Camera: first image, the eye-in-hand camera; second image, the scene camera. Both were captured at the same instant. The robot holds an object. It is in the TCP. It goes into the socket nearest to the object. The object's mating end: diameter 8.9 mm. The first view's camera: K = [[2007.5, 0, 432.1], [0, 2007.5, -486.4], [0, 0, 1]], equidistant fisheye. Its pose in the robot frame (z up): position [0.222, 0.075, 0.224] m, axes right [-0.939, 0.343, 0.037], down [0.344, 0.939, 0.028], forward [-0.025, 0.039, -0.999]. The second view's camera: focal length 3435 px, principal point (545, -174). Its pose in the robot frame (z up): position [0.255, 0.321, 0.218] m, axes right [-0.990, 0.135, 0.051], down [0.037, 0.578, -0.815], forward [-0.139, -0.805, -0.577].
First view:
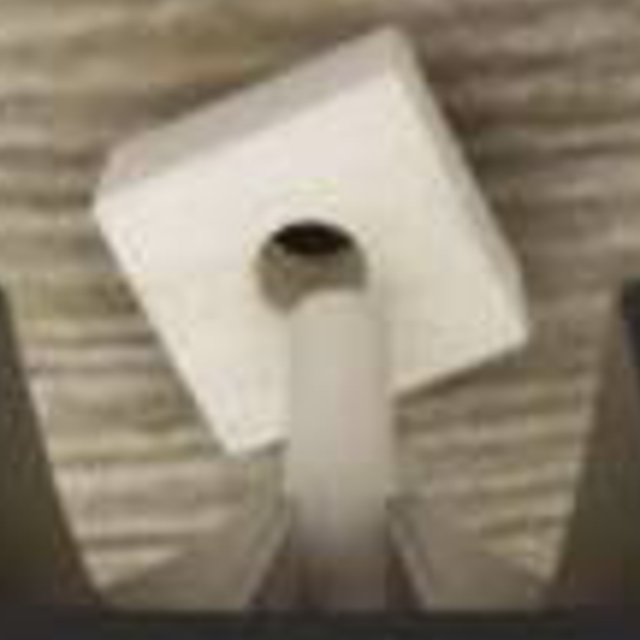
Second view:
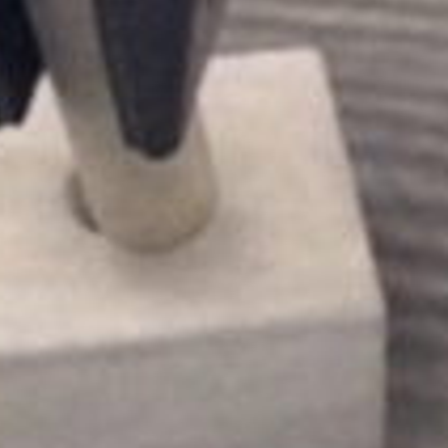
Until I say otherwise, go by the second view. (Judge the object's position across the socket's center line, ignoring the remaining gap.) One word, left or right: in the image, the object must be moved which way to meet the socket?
left
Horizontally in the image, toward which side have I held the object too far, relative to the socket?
The right.
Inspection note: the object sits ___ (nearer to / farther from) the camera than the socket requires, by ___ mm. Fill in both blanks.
Nearer to, 4.1 mm
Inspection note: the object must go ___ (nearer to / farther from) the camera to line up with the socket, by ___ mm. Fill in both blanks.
Farther from, 4.1 mm
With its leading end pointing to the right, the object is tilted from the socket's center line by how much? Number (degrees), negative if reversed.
+7
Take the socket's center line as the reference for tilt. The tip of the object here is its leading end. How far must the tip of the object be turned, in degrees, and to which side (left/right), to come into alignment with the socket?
7 degrees, left
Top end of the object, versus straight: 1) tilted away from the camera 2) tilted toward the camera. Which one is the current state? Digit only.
2
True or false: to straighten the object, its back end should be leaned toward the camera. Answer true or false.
false
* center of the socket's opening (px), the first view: (311, 273)
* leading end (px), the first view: (339, 320)
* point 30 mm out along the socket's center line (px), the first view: (303, 428)
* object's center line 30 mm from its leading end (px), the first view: (336, 591)
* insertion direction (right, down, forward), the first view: [-0.04, -0.03, 1.00]
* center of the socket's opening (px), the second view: (138, 188)
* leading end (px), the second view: (156, 200)
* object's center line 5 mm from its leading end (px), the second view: (146, 165)
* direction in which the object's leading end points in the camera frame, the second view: [0.04, 0.56, 0.83]
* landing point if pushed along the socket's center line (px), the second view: (156, 226)
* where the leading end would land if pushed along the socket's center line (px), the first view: (339, 308)
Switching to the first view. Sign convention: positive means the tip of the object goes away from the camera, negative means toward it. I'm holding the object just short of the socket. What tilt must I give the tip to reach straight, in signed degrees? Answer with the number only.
21
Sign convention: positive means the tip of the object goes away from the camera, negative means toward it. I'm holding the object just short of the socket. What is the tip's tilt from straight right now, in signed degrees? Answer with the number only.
-21
